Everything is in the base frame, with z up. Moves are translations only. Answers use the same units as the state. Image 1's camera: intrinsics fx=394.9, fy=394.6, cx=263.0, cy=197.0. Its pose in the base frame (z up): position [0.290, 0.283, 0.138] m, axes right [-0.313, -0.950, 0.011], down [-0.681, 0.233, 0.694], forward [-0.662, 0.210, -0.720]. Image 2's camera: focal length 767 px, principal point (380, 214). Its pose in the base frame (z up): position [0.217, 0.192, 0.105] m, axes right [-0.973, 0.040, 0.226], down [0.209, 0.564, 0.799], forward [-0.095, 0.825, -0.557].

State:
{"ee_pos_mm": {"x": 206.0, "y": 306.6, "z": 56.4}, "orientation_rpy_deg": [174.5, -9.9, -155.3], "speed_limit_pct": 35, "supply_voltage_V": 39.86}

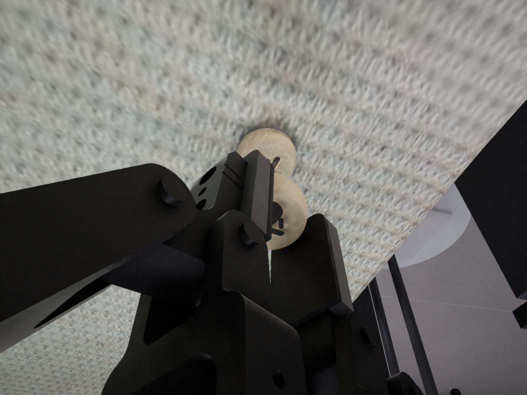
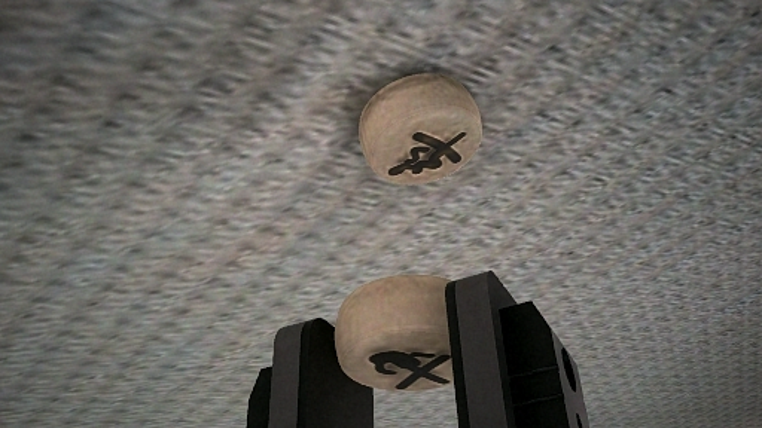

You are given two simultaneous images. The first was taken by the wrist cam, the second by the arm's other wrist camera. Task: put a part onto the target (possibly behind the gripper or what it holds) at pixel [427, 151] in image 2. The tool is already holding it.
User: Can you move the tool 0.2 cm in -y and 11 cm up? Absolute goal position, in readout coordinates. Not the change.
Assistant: {"x": 206.0, "y": 304.6, "z": 166.4}

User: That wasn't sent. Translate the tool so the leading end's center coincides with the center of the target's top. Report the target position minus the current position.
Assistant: {"x": -12.7, "y": 4.0, "z": -35.3}
